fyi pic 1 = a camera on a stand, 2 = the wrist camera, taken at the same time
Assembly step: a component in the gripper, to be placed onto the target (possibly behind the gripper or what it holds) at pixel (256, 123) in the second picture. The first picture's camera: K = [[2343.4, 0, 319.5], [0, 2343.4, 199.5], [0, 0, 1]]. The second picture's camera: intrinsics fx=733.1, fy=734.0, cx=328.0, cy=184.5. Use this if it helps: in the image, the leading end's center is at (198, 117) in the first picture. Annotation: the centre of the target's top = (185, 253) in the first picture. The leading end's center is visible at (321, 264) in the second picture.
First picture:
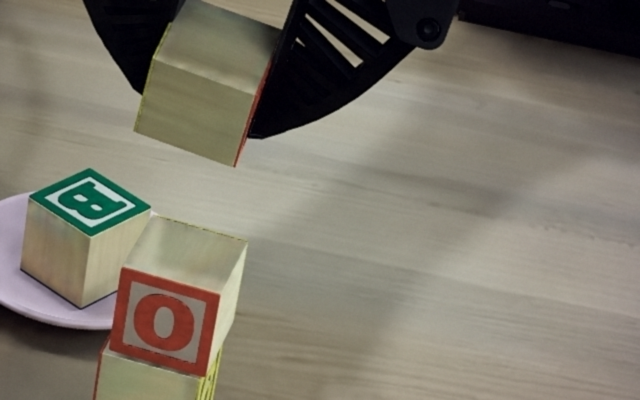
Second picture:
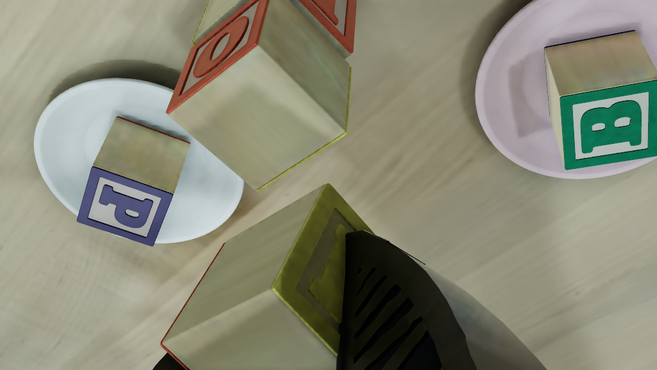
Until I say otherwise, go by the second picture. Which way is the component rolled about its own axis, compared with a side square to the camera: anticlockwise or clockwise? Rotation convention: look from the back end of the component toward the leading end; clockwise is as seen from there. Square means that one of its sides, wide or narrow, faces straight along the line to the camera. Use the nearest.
clockwise

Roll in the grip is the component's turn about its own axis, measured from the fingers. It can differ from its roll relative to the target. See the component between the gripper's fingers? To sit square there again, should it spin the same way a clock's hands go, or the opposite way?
It should spin the same way as a clock's hands, by 2°.

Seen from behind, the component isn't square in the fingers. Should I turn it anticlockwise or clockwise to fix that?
clockwise

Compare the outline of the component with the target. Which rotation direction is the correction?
Clockwise

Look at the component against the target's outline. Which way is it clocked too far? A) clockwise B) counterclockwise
B

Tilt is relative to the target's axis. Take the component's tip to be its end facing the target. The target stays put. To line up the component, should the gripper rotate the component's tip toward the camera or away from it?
Rotate the tip 2° toward the camera.

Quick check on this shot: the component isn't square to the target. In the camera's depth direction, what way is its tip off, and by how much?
Away from the camera, 2°

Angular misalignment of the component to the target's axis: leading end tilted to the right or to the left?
right

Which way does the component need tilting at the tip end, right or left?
Left

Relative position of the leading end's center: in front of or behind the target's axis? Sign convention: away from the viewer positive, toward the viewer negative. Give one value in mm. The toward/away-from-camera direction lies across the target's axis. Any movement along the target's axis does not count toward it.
+6.9

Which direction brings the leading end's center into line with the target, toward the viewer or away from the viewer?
toward

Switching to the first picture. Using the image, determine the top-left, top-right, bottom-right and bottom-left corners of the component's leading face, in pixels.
(163, 67), (262, 103), (234, 169), (132, 132)

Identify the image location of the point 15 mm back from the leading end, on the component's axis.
(209, 79)

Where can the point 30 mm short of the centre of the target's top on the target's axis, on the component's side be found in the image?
(200, 164)

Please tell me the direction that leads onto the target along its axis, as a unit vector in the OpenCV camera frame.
[-0.17, 0.83, 0.53]

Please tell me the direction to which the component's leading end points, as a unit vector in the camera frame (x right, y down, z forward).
[-0.24, 0.67, 0.70]

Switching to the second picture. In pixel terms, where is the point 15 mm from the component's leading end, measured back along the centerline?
(296, 317)

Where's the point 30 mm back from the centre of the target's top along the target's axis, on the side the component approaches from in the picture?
(235, 214)

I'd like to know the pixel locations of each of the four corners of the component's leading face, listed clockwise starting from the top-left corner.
(224, 241), (328, 181), (423, 288), (314, 334)

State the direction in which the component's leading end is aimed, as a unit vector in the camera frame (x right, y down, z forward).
[0.29, -0.57, 0.77]

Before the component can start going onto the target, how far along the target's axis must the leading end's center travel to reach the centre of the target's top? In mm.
33.3 mm

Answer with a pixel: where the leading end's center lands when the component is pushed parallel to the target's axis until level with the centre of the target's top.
(330, 160)

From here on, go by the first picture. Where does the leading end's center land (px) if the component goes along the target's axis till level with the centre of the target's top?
(182, 215)
